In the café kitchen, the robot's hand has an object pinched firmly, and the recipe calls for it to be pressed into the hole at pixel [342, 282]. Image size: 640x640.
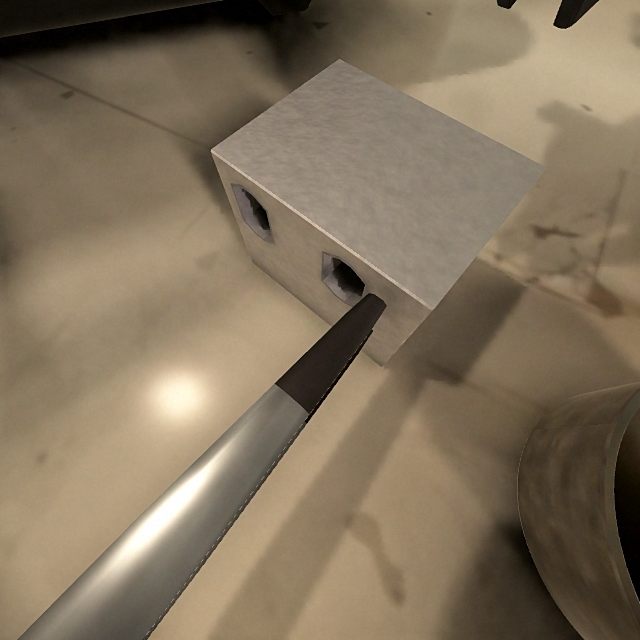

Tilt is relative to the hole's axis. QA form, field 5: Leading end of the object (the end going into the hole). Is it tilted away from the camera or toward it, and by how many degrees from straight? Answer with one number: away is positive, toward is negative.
8°
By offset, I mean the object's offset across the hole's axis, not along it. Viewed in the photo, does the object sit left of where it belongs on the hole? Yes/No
No
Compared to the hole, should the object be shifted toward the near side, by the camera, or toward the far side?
Toward the far side, 6.4 mm.
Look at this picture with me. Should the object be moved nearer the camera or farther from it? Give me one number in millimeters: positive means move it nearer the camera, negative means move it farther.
-6.4 mm
